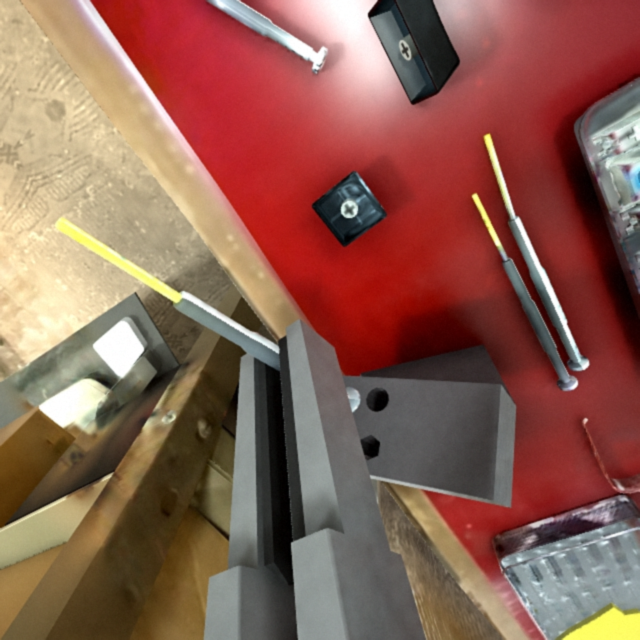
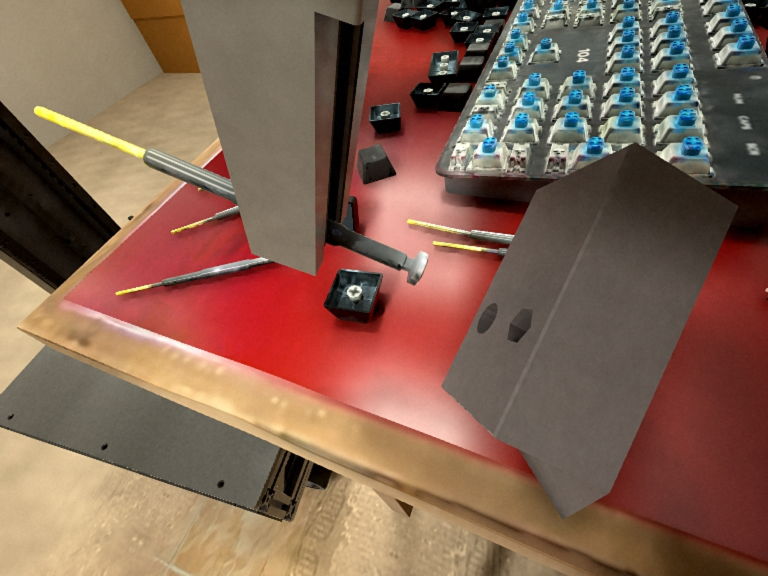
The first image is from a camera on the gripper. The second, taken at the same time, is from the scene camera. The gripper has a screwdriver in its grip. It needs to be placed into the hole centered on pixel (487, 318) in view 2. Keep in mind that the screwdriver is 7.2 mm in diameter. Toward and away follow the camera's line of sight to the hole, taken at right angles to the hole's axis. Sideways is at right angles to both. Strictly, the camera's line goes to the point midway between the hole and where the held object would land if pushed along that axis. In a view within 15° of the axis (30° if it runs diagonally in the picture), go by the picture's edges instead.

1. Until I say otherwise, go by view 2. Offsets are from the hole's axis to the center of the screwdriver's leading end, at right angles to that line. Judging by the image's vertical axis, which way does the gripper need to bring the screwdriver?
Down

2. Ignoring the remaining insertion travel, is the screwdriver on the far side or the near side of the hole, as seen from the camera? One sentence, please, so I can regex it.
It is on the near side.

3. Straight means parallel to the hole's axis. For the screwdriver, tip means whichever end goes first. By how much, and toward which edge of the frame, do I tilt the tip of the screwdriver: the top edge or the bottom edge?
5° toward the bottom edge

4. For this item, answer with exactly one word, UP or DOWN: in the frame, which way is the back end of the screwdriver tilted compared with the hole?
DOWN

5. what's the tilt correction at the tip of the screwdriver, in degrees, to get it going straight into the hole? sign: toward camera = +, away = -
-2°
